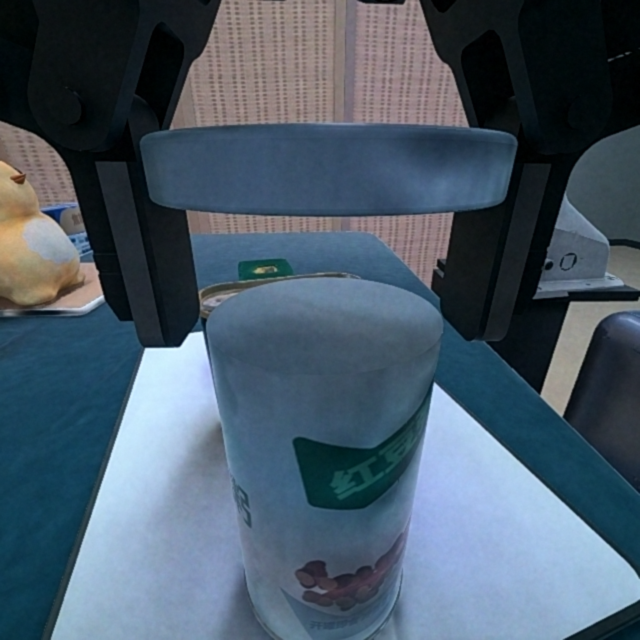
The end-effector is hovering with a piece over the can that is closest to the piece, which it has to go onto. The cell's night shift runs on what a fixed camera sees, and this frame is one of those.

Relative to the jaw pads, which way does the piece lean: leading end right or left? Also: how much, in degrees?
0°

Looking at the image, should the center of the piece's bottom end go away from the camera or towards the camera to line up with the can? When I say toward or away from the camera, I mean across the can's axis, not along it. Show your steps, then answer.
Leading end at x=326, y=195, can at x=324, y=311
Gap along the axis ≈ 32.2 mm
Pushed straight on, it lands at x=326, y=333
Its miss has a component of 22.2 px towards the camera
Scale that way ≈ 1.57 px/mm
Offset = 22.2 / 1.57 = 14.1 mm
So: away

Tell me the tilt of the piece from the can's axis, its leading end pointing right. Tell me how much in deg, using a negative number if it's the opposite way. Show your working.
Leading end at x=326, y=195
10 mm back along its center line: x=326, y=140
If it were straight, that would be at x=326, y=140
The difference has a component of 0.6 px right
At about 5.11 px/mm, that's 0.6 / 5.11 = 0.1 mm
Its rear end leans asin(0.1 / 10) = 1° that way, so its leading end points left
So: -1

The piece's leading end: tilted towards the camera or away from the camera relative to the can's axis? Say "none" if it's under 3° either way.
none

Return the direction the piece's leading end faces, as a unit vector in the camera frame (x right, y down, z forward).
[0.00, 0.91, 0.42]

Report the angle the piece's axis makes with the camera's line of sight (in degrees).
86°

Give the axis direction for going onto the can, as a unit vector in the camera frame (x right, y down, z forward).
[0.01, 0.91, 0.41]

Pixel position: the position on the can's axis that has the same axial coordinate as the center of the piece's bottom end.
x=323, y=190

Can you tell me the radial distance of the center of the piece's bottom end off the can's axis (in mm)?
14.2 mm

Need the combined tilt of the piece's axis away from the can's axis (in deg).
1°
